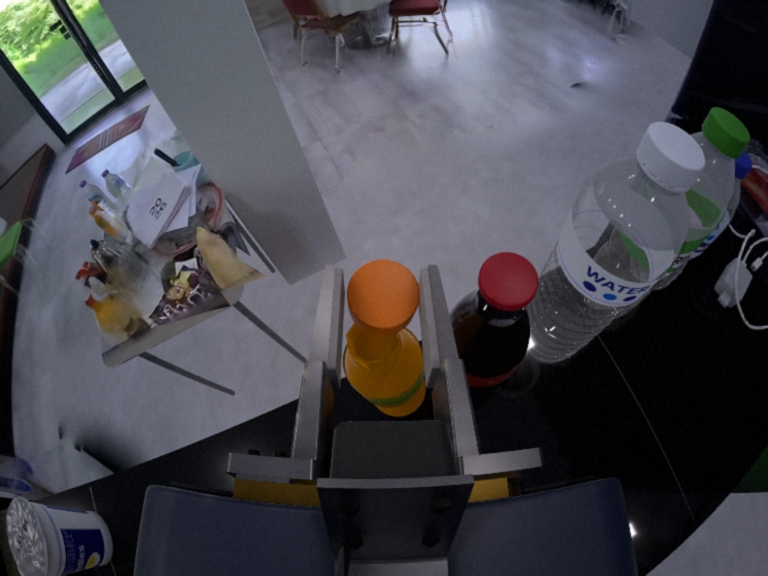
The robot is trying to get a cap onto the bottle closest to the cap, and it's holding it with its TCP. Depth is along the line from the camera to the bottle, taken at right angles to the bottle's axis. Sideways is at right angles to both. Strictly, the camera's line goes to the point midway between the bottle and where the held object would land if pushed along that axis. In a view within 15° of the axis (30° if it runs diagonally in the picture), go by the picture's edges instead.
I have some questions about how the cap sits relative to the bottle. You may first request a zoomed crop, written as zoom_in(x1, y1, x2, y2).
zoom_in(330, 250, 480, 400)
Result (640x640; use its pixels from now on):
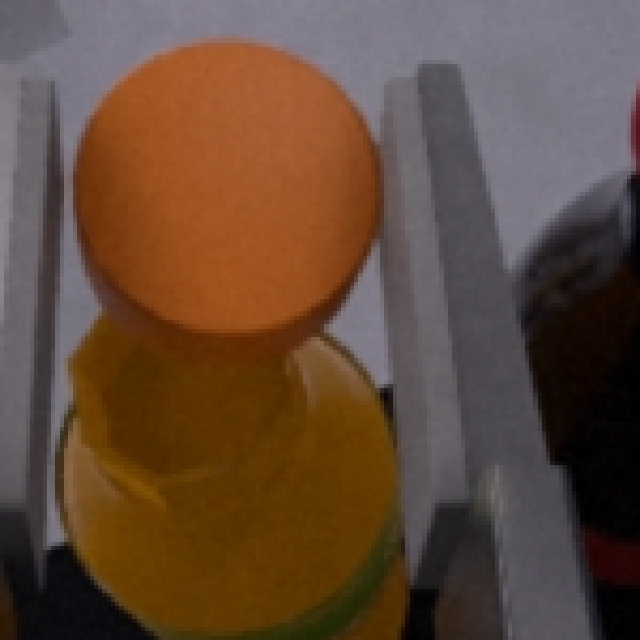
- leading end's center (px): [222, 227]
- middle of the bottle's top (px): [178, 377]
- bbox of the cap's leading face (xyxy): [78, 92, 364, 369]
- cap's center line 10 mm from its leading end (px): [225, 202]
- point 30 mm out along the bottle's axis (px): [130, 282]
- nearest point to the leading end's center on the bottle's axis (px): [162, 345]
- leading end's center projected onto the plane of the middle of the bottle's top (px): [234, 265]
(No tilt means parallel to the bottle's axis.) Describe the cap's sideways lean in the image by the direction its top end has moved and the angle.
Right, 6°
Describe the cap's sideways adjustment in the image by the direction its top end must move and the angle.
Left, 6°
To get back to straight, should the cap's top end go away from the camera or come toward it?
Away
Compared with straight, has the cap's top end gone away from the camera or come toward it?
Toward
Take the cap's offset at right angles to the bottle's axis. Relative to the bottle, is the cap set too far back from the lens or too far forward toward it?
Too far back from the lens, 10.5 mm.
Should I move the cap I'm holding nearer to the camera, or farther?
I should move it nearer.
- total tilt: 13 deg
